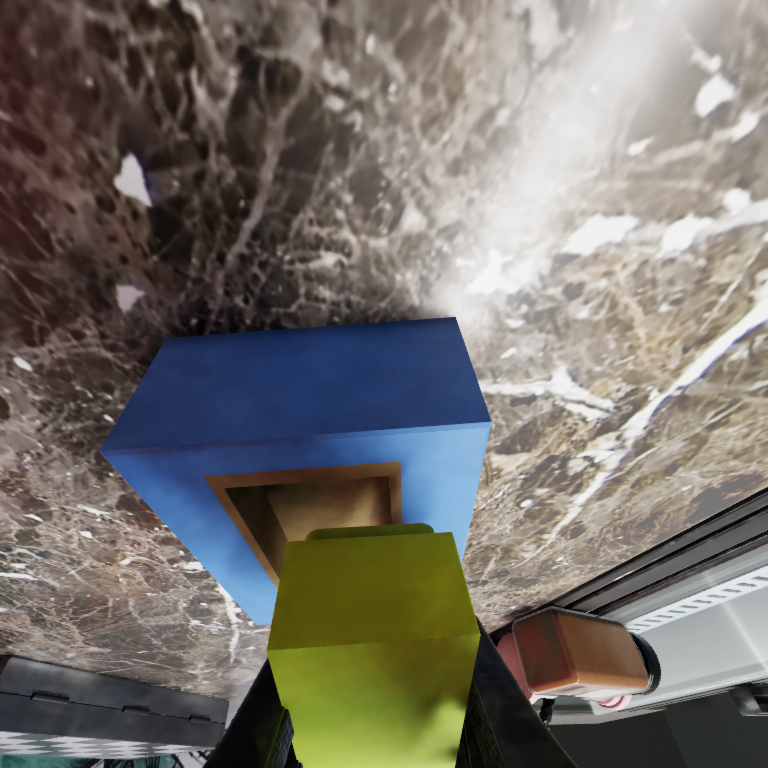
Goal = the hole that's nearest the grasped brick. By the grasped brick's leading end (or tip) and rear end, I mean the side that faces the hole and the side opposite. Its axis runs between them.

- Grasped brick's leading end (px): (373, 611)
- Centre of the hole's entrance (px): (329, 549)
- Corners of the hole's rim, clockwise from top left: (223, 488), (388, 475), (397, 589), (290, 597)
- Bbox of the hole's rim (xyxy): [223, 475, 397, 597]
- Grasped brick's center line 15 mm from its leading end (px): (376, 683)
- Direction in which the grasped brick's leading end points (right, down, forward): [-0.06, -0.48, 0.88]
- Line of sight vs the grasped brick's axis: 59 degrees
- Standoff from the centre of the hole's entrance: 18 mm
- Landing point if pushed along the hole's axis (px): (370, 538)

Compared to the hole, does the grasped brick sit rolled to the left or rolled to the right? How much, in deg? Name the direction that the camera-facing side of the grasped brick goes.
Right, 3 degrees

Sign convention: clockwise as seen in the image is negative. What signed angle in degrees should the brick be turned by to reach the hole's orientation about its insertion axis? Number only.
3

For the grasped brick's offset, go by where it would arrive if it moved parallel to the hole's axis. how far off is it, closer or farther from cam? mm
closer, 6 mm

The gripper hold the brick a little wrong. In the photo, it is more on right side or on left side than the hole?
Right side

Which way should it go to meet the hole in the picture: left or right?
Left

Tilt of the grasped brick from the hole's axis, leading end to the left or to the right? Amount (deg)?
0 degrees

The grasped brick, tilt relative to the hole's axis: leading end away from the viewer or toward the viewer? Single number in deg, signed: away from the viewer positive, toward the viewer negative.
15

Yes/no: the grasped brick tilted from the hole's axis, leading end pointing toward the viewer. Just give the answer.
No
